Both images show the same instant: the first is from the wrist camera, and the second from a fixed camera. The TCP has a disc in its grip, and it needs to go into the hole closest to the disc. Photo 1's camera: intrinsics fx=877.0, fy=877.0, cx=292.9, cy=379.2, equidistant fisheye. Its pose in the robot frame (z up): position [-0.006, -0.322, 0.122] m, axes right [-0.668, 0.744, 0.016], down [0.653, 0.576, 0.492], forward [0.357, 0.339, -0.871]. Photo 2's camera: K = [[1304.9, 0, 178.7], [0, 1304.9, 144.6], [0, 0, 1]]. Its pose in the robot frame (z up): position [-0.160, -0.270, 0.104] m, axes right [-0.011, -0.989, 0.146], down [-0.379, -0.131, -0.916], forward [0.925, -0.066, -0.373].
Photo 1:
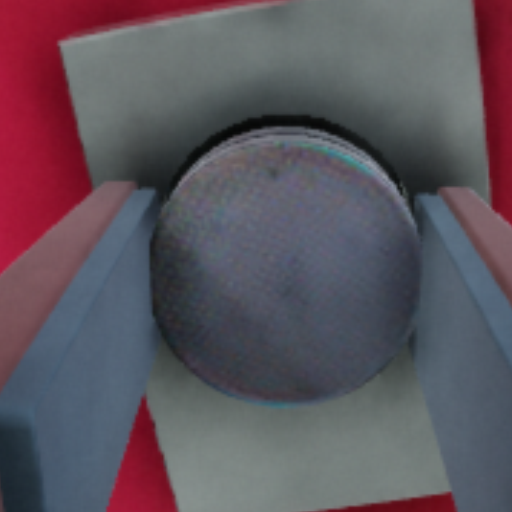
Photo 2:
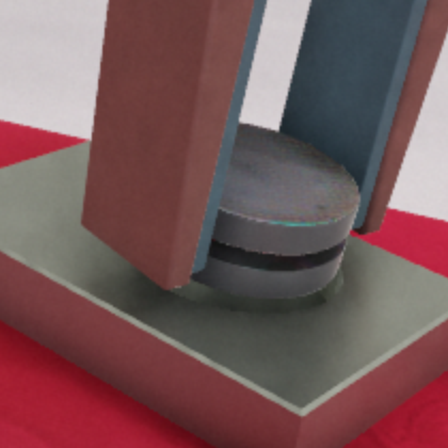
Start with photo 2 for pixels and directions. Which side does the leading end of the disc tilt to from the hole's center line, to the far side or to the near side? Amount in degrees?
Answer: 3.2 deg to the far side
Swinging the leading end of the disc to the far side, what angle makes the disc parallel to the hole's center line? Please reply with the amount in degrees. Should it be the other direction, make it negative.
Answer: -3.2
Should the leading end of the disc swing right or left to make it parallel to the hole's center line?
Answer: right
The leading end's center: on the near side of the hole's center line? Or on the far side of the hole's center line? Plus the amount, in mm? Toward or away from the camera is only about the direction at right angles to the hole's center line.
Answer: 0.4 mm to the far side
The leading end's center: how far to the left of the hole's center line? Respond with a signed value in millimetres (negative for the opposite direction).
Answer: 0.5
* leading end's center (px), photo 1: (286, 251)
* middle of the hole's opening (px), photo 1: (285, 239)
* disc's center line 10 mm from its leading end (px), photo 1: (285, 274)
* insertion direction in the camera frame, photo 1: [-0.02, -0.49, 0.87]
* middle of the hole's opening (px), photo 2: (235, 258)
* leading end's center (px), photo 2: (235, 239)
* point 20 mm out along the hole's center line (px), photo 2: (256, 141)
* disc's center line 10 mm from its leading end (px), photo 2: (251, 184)
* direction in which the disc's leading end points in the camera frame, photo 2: [-0.22, 0.88, 0.43]
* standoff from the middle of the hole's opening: 2.9 mm
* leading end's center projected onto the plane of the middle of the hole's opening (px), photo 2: (232, 256)
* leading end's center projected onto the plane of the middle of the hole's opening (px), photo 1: (285, 244)
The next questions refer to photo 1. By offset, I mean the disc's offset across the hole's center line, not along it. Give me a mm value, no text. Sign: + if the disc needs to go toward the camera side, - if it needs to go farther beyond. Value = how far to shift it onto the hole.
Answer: 0.6
